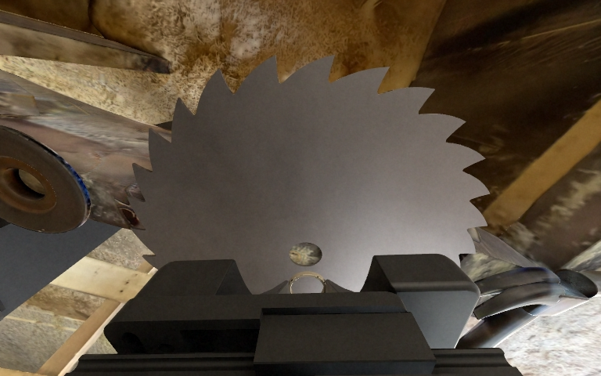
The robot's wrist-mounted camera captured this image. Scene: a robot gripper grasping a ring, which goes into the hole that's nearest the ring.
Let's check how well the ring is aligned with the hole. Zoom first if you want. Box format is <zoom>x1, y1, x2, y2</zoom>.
<zoom>250, 210, 350, 310</zoom>
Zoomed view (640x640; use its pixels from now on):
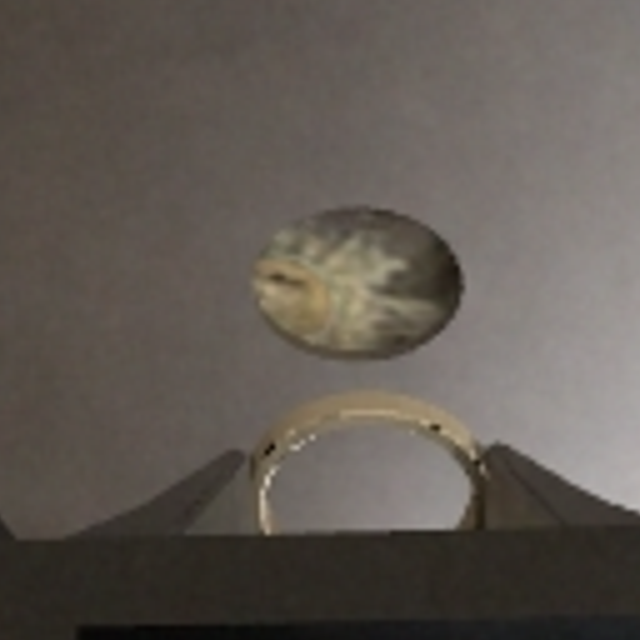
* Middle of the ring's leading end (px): [367, 486]
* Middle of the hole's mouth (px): [357, 287]
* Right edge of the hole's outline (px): [464, 286]
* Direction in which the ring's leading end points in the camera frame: [0.01, -0.35, 0.94]
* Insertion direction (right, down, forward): [0.01, -0.45, 0.89]
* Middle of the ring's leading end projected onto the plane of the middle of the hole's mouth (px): [363, 301]

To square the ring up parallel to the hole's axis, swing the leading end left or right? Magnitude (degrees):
0 degrees

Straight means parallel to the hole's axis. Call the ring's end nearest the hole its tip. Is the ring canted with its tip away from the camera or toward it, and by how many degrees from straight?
Tip away from the camera, 6°

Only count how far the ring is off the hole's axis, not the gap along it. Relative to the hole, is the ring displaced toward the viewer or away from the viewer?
Away from the viewer
